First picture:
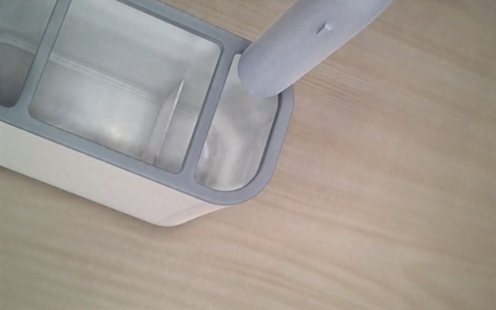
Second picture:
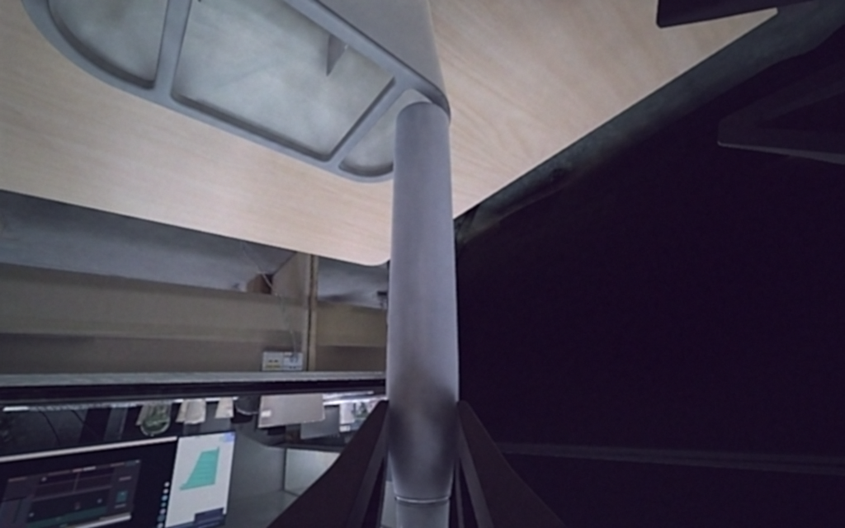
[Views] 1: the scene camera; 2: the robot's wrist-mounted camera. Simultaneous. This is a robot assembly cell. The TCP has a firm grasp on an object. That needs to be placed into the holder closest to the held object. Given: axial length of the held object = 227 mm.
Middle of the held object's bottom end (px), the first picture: (262, 71)
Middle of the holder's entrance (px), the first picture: (243, 124)
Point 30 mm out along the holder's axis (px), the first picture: (266, 110)
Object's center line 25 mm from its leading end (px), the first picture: (278, 58)
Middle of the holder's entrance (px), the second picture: (391, 144)
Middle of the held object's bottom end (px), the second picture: (422, 121)
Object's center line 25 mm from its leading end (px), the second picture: (422, 165)
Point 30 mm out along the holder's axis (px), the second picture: (394, 193)
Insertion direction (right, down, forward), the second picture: [-0.09, -0.92, 0.38]
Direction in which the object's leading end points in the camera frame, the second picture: [0.00, -0.92, 0.38]
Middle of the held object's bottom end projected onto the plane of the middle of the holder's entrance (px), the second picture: (421, 113)
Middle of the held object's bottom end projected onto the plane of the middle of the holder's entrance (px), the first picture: (258, 74)

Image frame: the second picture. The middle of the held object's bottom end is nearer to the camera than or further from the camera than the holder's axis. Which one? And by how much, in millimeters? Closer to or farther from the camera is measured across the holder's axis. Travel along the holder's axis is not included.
19.1 mm nearer

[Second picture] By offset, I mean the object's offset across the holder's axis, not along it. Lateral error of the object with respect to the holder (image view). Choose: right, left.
Right

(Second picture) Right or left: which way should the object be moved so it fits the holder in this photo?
left

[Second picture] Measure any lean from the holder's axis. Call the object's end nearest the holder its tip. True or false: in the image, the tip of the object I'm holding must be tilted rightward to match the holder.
False

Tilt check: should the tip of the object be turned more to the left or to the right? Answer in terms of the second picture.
left

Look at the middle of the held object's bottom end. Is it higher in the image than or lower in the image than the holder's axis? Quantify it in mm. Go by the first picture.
24.1 mm higher

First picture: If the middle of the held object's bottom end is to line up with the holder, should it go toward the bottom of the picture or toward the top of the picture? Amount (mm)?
24.1 mm down
